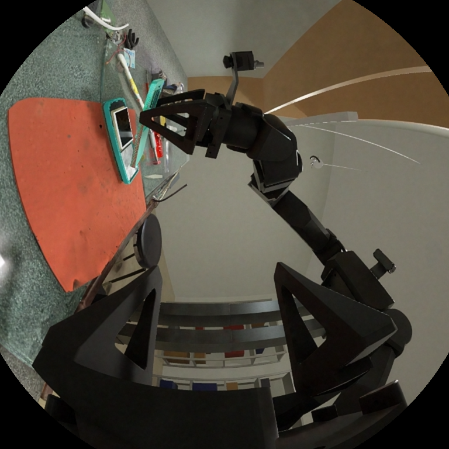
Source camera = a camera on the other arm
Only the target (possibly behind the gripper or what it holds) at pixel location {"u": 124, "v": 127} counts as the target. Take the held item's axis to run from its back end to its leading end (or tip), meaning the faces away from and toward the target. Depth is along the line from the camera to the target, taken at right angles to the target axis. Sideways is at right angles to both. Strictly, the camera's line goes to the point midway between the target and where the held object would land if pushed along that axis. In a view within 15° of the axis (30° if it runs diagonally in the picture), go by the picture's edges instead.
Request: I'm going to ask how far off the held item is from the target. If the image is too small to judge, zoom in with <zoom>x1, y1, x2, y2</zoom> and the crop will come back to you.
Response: <zoom>50, 60, 200, 210</zoom>
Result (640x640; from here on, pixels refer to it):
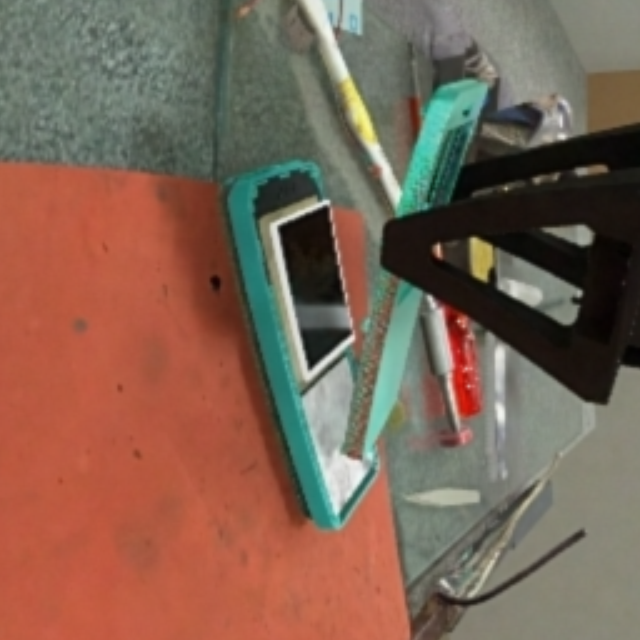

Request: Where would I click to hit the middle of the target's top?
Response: (317, 285)

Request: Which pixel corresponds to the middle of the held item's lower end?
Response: (389, 271)

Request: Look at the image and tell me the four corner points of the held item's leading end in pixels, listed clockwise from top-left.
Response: (419, 104), (459, 89), (375, 393), (337, 462)

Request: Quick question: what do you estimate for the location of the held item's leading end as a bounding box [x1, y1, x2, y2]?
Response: [337, 89, 459, 462]

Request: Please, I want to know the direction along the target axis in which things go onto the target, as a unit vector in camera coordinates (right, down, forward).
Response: [-1.00, 0.02, -0.04]

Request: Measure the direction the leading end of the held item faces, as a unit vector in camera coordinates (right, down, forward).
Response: [-0.89, -0.20, -0.40]

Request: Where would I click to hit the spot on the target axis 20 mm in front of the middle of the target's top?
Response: (371, 275)

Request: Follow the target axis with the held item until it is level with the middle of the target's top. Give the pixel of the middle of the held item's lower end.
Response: (316, 286)

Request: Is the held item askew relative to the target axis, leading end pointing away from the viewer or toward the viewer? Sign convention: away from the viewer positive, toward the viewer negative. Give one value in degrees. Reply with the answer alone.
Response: -11

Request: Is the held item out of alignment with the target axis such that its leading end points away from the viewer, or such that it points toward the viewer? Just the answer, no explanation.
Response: toward

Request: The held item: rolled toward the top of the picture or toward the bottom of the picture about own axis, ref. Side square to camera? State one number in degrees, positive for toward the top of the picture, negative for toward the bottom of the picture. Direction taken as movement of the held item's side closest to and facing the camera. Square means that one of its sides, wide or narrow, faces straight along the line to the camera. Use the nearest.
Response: -21

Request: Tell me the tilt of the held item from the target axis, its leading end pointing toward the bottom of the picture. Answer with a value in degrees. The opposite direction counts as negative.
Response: -23

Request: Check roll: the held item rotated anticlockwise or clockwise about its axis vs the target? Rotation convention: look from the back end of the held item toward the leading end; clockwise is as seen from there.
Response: anticlockwise

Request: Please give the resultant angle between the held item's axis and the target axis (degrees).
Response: 25
